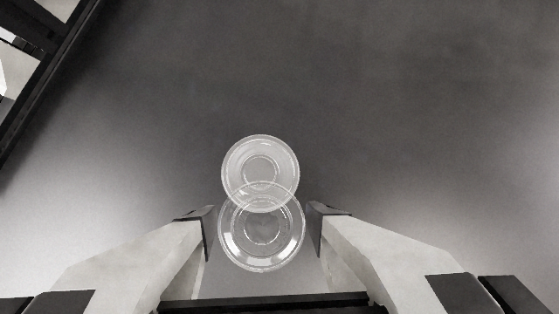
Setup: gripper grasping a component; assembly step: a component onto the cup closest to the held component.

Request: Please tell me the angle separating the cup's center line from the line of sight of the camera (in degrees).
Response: 1°
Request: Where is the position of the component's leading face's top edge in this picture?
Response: [261, 180]
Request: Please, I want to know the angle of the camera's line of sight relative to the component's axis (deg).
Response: 2°
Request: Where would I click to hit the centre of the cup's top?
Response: [260, 173]
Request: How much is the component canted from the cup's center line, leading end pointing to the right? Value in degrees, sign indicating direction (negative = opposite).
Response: +1
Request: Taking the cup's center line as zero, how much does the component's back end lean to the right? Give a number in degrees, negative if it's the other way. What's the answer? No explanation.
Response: -1
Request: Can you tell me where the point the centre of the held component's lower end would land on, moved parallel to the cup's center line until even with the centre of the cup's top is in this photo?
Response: [261, 223]
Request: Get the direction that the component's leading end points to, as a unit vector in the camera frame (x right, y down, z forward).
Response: [-0.06, 0.18, 0.98]
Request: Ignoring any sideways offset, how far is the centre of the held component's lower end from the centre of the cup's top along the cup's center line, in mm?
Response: Can't tell exactly when looking along the axis: probably 0 to 17 mm. A look from the side would settle it.
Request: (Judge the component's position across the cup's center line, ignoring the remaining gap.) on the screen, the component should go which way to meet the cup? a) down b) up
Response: b
